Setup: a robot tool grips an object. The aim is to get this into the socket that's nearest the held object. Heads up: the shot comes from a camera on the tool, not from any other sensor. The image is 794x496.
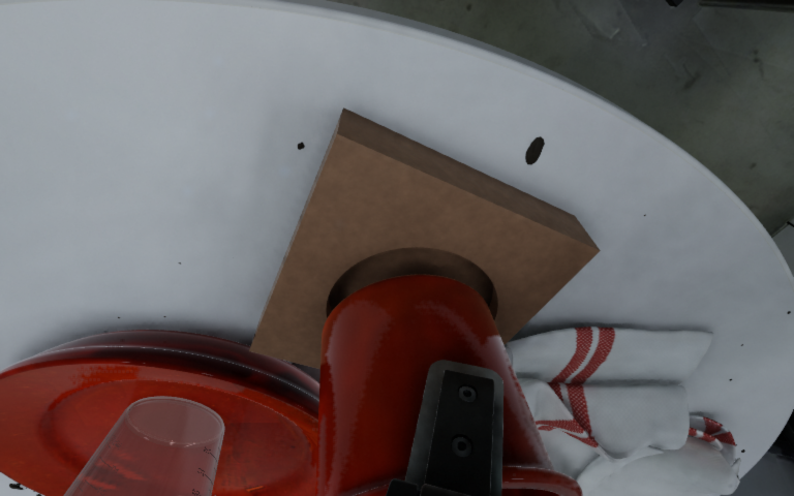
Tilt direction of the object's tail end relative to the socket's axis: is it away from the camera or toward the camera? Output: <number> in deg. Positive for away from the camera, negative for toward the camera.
5

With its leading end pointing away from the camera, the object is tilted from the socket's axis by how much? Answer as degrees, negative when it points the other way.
-5

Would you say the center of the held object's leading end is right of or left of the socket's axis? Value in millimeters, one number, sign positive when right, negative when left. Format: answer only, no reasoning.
-3.2

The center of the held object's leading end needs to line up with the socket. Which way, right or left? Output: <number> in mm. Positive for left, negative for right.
-3.2

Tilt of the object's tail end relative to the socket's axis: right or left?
right

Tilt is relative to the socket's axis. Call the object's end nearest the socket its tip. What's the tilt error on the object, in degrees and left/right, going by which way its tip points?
5° left

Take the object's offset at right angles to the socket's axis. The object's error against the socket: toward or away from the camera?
Away

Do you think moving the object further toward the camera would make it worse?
No

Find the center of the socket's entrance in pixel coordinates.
(412, 314)

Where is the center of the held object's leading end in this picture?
(406, 328)

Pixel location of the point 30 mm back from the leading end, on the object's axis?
(416, 386)

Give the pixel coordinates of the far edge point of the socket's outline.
(415, 366)

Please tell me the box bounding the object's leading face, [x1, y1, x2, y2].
[325, 272, 484, 372]

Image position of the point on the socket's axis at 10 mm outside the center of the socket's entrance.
(413, 330)

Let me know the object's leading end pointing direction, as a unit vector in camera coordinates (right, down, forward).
[-0.13, -0.66, 0.74]

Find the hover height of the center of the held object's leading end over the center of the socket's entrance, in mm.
7.2 mm

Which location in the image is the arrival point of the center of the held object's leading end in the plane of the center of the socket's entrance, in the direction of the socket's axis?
(405, 317)

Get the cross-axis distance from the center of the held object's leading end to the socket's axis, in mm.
3.6 mm
